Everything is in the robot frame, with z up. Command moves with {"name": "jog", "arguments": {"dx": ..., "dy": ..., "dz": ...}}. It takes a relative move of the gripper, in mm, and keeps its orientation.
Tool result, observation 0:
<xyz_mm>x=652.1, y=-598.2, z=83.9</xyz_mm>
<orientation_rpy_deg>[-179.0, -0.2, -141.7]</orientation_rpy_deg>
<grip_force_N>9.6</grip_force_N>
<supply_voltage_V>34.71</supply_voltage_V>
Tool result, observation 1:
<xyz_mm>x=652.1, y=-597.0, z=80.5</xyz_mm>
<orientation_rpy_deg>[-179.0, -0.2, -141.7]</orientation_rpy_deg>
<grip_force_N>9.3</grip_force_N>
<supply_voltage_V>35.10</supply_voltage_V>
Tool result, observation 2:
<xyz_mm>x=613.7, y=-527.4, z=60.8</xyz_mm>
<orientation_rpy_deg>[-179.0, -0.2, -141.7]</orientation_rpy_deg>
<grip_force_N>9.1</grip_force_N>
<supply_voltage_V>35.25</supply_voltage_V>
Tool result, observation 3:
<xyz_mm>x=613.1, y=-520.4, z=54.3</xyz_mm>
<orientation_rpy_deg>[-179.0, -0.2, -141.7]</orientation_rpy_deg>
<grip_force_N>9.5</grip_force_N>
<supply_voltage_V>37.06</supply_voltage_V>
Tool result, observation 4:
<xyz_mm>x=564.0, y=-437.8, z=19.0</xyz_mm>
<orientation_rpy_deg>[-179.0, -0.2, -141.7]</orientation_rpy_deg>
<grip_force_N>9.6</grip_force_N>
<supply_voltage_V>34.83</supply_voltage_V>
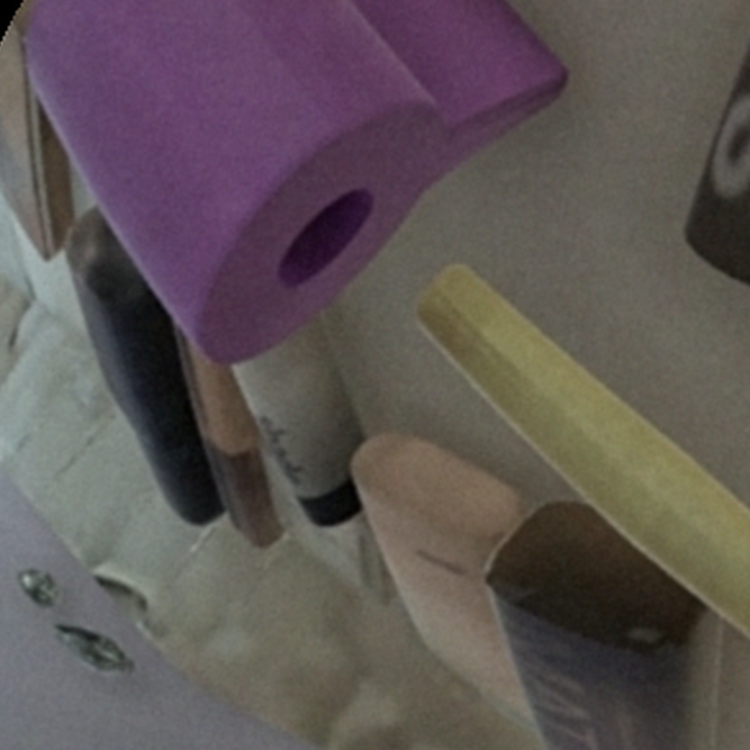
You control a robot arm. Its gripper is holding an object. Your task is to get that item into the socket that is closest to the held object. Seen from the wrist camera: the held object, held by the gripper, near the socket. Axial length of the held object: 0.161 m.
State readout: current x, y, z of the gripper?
x=564.0, y=-437.8, z=19.0
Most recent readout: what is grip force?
9.6 N
